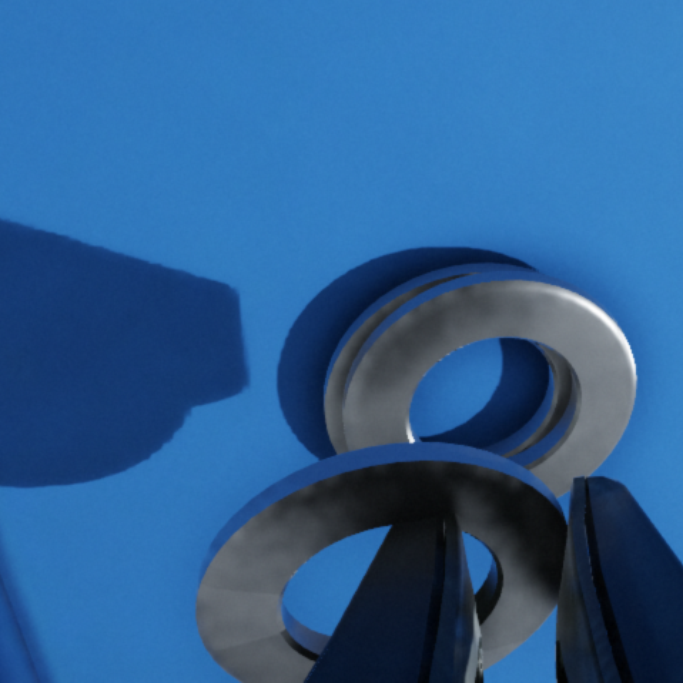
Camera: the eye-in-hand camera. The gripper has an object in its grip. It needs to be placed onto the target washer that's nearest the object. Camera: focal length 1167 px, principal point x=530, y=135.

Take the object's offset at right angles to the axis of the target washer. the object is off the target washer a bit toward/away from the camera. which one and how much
toward, 5 mm
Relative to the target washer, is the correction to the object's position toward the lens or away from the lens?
Away from the lens
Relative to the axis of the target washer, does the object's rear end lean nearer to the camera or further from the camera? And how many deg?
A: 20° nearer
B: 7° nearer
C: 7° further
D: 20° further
C
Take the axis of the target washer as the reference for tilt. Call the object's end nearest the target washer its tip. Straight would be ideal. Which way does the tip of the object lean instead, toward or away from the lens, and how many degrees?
Toward the lens, 7°
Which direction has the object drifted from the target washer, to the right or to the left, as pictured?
It has drifted to the left.
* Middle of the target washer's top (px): x=495, y=411
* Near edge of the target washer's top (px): x=471, y=287
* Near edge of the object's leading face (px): x=352, y=447
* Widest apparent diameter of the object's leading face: 377 px
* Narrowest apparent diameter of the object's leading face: 233 px
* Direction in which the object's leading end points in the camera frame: [-0.22, -0.54, 0.81]
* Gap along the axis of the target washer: 21 mm
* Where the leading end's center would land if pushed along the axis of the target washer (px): x=364, y=406
